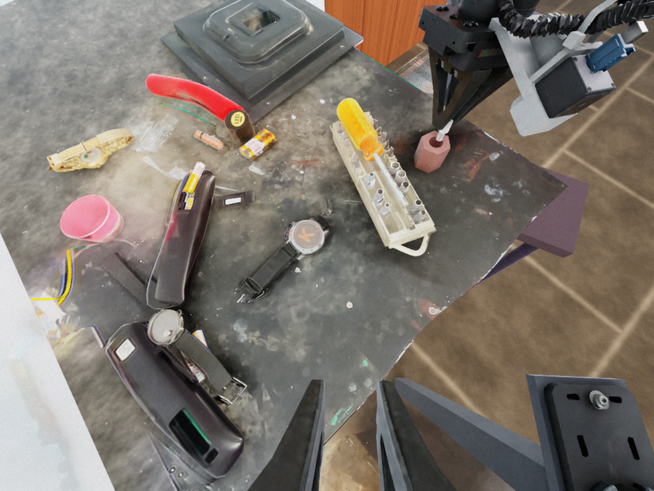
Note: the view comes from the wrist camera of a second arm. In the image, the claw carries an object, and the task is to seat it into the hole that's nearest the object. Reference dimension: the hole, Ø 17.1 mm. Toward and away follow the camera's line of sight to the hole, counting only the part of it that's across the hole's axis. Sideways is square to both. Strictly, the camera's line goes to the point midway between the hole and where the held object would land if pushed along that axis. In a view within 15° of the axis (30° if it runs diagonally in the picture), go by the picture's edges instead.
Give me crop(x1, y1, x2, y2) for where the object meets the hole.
crop(390, 100, 490, 200)
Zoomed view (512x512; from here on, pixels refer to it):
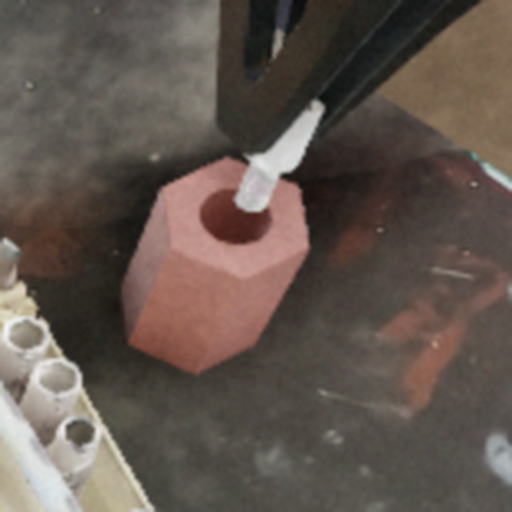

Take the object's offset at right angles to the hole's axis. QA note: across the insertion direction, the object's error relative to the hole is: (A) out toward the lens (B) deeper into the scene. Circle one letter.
A

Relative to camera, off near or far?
Near

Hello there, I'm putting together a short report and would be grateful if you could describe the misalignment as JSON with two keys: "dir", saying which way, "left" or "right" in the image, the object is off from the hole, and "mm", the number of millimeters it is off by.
{"dir": "right", "mm": 1.5}

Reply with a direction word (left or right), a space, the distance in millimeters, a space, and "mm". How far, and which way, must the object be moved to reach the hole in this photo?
left 1.5 mm

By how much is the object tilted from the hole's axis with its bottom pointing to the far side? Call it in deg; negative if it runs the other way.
-18

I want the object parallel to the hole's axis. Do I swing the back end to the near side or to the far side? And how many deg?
18° to the near side

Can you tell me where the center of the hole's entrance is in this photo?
(235, 216)

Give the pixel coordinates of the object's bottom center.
(248, 204)

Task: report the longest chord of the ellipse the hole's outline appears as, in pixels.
74

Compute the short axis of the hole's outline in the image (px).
55

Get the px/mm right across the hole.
4.3

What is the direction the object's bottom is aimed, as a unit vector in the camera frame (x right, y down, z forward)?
[-0.09, 0.60, 0.80]

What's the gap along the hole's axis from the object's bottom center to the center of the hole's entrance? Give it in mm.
8.0 mm

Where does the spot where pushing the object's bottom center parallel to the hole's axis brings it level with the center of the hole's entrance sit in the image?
(236, 228)
